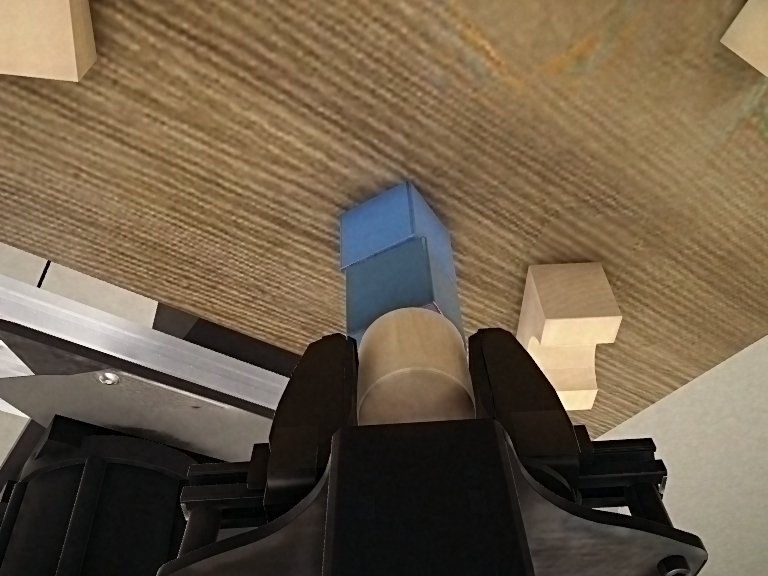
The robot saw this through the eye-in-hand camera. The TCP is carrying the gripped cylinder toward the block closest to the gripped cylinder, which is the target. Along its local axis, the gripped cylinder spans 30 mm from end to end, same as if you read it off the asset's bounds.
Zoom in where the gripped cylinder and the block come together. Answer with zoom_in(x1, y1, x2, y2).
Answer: zoom_in(230, 130, 600, 500)
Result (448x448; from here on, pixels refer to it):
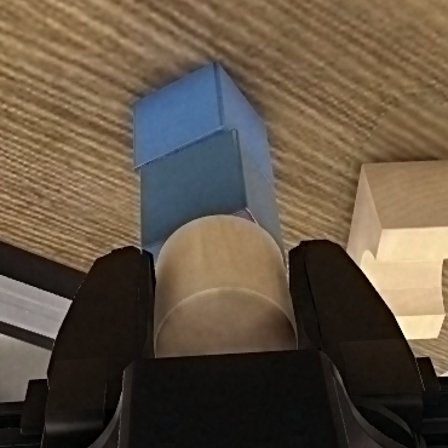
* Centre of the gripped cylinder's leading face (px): (219, 270)
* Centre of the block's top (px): (217, 261)
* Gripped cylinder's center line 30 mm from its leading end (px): (226, 350)
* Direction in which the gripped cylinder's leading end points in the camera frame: [-0.01, -0.45, 0.89]
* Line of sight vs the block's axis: 51.4°
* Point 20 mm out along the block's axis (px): (223, 327)
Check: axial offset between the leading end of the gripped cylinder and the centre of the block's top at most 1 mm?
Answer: No
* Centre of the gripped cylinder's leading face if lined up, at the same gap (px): (221, 311)
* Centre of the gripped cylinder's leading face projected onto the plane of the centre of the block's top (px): (215, 220)
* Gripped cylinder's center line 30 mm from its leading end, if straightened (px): (230, 385)
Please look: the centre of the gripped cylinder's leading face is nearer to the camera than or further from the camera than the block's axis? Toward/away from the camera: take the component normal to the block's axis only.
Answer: Nearer
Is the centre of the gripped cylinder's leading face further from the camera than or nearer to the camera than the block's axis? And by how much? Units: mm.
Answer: Nearer, 16 mm
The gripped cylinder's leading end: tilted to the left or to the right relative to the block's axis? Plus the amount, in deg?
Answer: Right, 0.5°
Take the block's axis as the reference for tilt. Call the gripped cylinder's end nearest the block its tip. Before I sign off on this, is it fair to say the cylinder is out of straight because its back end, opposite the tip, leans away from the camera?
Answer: No
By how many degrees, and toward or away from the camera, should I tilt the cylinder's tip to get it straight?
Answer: 20.0 degrees, toward the camera.
